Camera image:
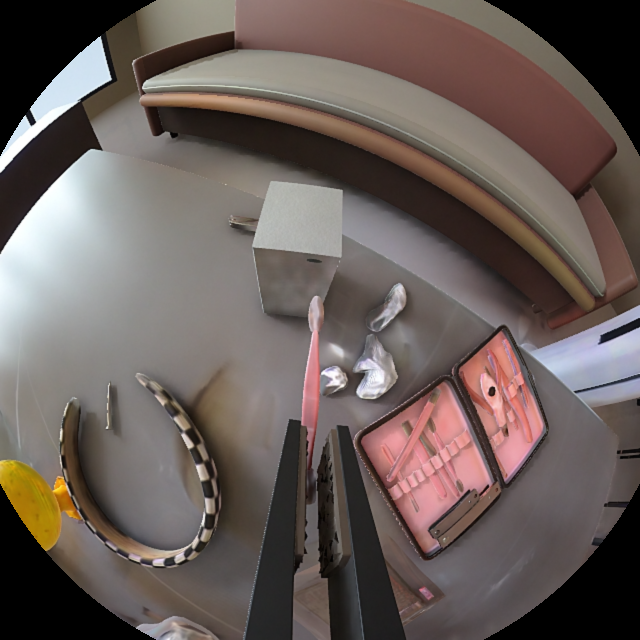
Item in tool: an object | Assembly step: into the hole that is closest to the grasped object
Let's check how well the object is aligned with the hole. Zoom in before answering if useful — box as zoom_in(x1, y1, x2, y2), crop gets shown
zoom_in(250, 220, 390, 360)
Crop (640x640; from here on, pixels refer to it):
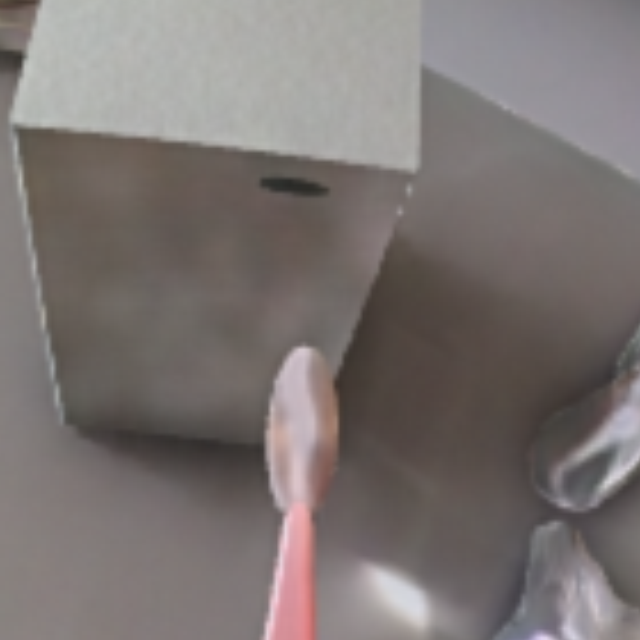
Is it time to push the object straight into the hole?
Not yet. Shift the object 2.7 mm left and 6.6 mm away from the camera. Then push it straight in.
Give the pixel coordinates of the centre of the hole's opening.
(293, 186)
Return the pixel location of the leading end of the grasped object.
(306, 350)
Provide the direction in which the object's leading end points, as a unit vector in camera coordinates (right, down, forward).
[0.04, -0.93, 0.35]
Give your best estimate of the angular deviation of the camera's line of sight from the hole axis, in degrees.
56
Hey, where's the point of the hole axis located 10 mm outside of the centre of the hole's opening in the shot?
(286, 264)
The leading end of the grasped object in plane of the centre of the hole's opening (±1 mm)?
No
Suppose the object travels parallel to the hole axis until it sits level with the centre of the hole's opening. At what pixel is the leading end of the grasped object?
(321, 154)
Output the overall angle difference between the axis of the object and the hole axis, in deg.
1
